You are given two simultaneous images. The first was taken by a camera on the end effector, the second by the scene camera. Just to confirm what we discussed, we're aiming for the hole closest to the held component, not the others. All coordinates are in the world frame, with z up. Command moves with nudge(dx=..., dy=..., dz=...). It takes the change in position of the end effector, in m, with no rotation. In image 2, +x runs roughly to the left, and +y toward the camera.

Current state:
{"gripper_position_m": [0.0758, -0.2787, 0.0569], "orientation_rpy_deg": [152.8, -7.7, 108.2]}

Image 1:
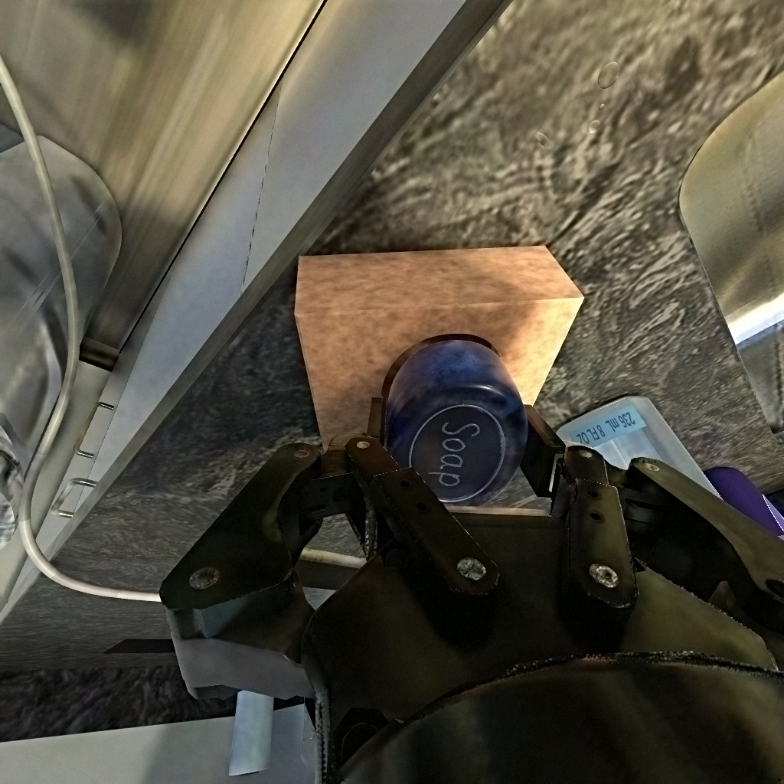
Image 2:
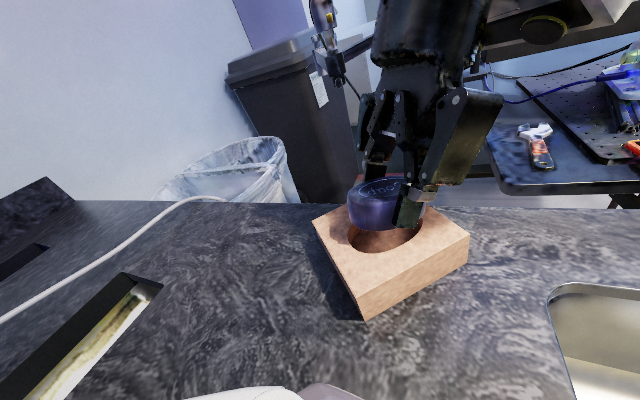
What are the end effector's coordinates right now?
[0.0758, -0.2787, 0.0569]
